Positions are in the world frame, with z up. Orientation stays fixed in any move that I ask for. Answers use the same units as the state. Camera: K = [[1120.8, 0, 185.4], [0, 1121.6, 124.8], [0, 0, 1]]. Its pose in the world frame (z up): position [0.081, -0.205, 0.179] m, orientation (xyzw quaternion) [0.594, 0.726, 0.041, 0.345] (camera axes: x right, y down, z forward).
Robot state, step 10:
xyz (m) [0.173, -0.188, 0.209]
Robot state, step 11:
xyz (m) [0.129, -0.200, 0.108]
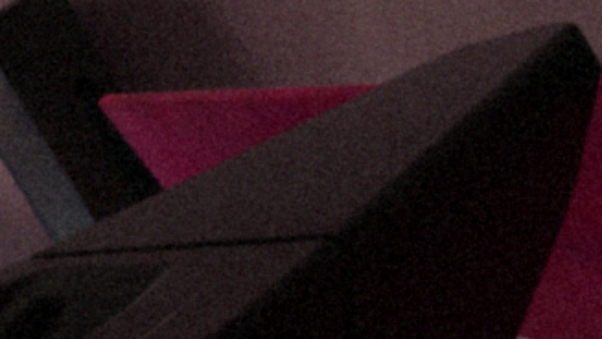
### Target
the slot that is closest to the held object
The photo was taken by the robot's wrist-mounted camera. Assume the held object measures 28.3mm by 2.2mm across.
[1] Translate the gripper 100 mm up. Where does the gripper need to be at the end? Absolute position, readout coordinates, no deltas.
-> [0.129, -0.200, 0.208]
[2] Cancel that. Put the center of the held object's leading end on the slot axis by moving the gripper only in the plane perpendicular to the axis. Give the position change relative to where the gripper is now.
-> [-0.001, 0.002, -0.003]
